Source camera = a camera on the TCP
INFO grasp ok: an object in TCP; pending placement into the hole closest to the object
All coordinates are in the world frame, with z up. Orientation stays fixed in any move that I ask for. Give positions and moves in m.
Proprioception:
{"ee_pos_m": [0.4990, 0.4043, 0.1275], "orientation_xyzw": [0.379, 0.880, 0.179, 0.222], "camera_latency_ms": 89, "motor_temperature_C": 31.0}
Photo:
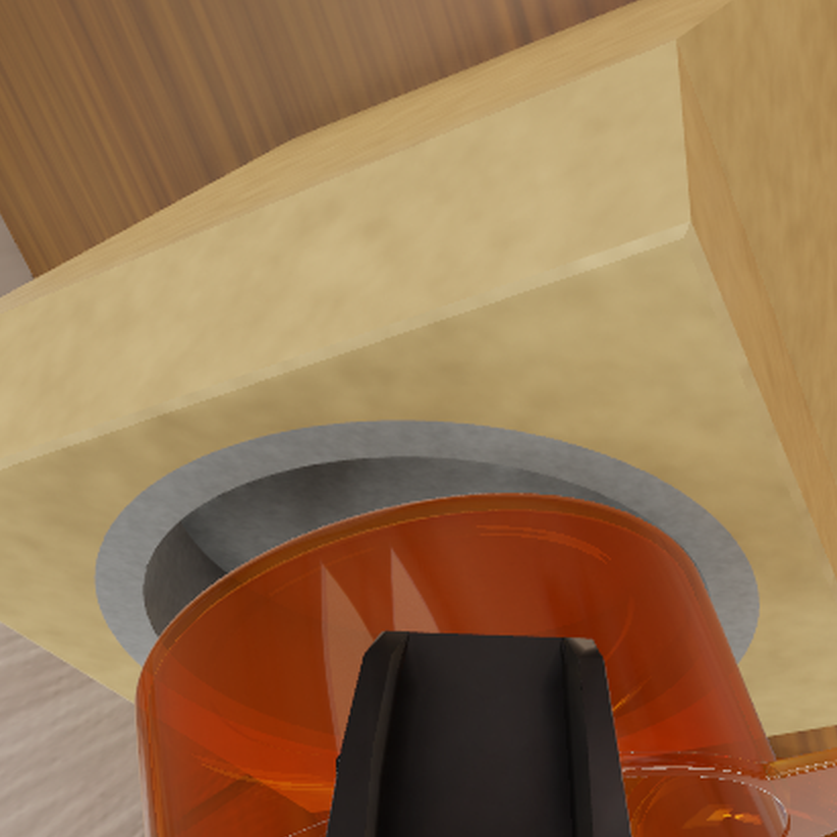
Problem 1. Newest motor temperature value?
31.0 C
